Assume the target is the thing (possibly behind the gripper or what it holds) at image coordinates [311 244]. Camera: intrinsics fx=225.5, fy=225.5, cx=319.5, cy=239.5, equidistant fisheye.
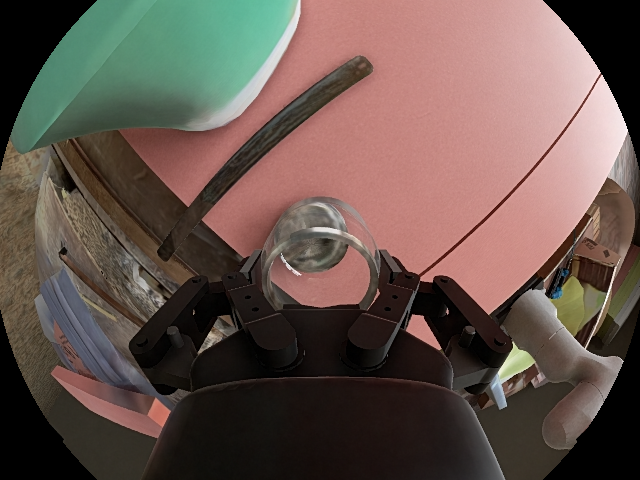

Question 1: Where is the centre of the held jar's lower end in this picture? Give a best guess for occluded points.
(321, 242)
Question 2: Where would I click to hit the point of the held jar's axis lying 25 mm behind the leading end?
(320, 256)
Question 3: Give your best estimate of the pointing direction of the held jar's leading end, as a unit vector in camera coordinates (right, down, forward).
[0.01, -0.38, 0.92]
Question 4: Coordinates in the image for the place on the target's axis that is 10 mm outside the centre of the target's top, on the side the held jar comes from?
(310, 249)
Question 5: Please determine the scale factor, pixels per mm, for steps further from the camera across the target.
1.0
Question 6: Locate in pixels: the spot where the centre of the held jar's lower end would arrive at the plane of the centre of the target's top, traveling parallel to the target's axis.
(320, 232)
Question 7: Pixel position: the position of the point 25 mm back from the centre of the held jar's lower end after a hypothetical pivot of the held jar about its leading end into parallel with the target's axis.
(321, 258)
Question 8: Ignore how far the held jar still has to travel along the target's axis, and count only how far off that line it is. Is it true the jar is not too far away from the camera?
Yes
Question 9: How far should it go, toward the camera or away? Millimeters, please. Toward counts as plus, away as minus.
-12 mm
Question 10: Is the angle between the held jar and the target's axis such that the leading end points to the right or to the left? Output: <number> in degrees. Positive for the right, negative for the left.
1.6
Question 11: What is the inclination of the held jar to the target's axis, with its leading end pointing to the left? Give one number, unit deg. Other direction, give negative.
-1.6
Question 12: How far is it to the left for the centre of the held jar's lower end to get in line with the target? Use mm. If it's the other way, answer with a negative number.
8
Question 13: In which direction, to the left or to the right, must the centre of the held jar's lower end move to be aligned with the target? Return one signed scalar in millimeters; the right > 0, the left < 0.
-8
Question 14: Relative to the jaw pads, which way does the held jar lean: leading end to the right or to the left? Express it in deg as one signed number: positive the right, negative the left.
0.8
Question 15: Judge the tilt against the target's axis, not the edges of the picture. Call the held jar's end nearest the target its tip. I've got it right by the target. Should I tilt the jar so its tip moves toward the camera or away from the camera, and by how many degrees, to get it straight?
Tip toward the camera, 3.1°
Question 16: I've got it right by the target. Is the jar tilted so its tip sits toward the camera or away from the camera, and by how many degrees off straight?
Tip away from the camera, 3.1°
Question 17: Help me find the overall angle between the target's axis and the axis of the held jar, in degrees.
3.5
